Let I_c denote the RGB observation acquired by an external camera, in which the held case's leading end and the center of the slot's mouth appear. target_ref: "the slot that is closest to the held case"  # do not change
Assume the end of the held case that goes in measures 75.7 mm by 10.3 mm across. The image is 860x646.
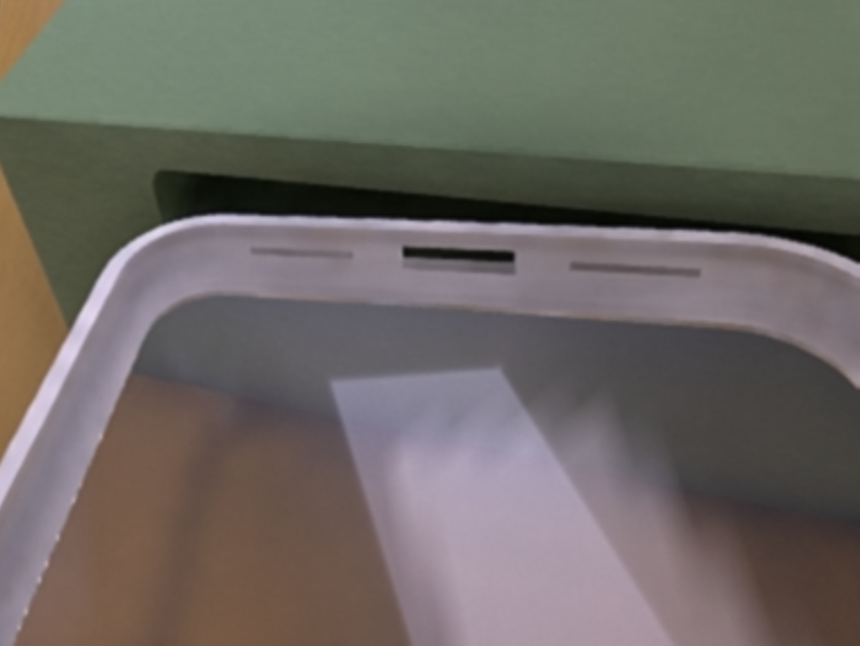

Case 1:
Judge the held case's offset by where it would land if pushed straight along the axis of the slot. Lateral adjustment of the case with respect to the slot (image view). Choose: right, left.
Right
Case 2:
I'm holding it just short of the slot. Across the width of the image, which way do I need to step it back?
To the right.
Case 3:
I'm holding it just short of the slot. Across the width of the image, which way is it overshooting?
To the left.
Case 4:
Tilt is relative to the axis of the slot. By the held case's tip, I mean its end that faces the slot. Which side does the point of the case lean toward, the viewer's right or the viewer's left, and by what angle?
The viewer's left, 5°
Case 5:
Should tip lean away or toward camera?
toward
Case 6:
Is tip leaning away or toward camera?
away
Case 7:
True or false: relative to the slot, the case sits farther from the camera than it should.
False
